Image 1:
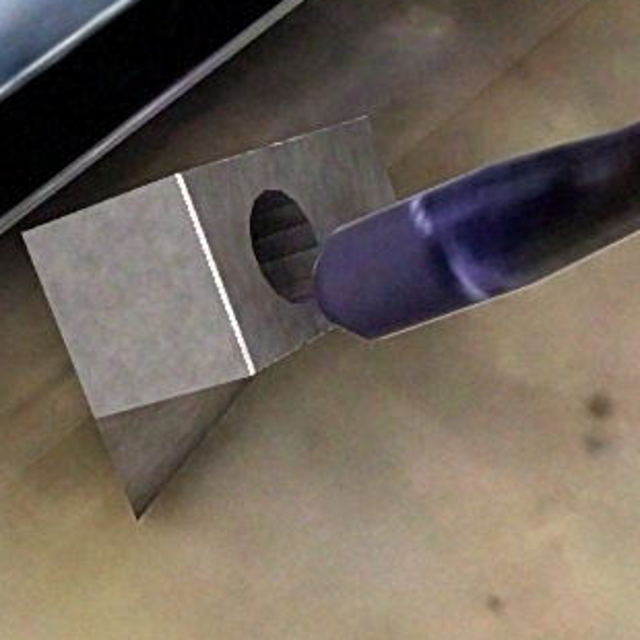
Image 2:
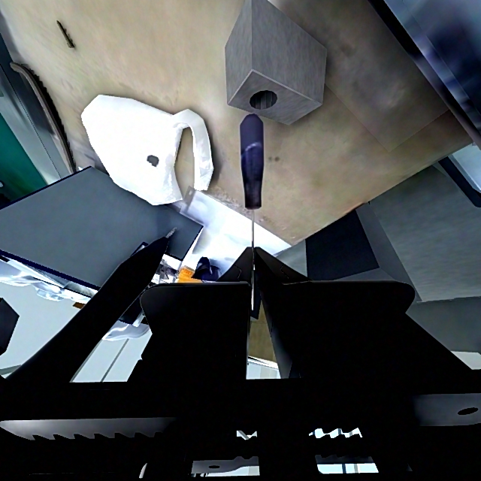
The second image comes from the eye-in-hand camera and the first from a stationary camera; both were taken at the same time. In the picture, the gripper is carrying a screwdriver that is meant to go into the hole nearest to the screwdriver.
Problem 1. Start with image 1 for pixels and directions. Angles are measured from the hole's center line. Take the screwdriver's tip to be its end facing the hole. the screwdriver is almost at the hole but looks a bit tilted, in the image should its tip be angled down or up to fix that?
its tip should be angled up.
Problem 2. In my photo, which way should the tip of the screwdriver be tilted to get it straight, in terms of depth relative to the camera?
Toward the camera
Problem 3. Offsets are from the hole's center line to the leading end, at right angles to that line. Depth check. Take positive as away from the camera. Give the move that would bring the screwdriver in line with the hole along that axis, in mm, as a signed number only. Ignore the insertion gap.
+2.6
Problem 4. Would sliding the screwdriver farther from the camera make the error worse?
No
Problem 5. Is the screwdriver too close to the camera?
Yes.
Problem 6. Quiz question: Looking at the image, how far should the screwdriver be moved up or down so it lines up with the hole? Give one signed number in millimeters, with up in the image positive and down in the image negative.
+8.1 mm
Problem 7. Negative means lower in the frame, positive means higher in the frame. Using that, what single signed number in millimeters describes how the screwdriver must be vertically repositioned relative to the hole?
+8.1 mm
